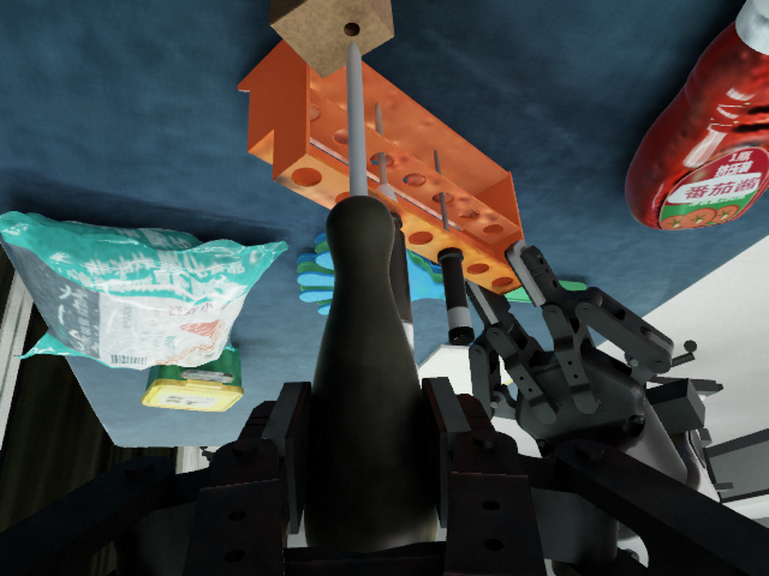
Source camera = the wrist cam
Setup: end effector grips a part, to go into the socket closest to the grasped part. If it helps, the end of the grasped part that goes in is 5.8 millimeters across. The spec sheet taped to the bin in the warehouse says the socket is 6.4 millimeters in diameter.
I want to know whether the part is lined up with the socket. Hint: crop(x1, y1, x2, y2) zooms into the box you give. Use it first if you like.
crop(280, 0, 410, 130)
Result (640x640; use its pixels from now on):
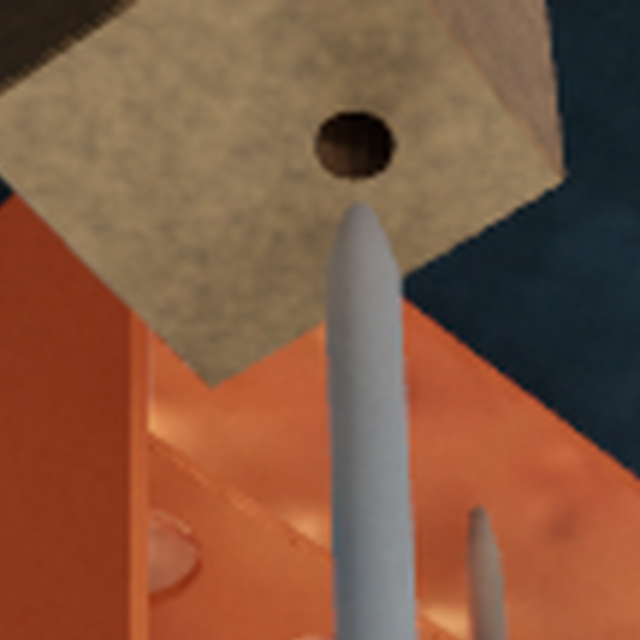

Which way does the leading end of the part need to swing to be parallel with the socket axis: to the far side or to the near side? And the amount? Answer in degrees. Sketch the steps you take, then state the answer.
If it were straight, the part would be seen about 39° from end-on
It's seen about 37° from end-on
Its rear end leans 39 - 37 = 2° to the near side, so its leading end points to the far side
Answer: 2 degrees to the near side

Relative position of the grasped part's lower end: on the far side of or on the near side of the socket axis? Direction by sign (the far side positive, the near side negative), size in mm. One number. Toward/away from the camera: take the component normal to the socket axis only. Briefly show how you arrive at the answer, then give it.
Leading end at (359, 216), socket at (354, 146)
Gap along the axis ≈ 6.1 mm
Pushed straight in, it lands at (356, 163)
Its miss has a component of 16.9 px to the far side
Scale that way ≈ 11.01 px/mm
Offset = 16.9 / 11.01 = 1.5 mm
Answer: 1.5

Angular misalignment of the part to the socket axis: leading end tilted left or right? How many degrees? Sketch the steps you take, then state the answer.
Leading end at (359, 216)
30 mm back along its center line: (370, 490)
If it were straight, that would be at (377, 500)
The difference has a component of 6.2 px left
At about 13.82 px/mm, that's 6.2 / 13.82 = 0.4 mm
Its rear end leans asin(0.4 / 30) = 1° that way, so its leading end points right
Answer: 1 degree right

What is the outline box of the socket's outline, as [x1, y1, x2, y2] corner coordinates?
[314, 111, 395, 180]

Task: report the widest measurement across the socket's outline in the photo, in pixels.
82

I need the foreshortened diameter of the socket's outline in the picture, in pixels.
69
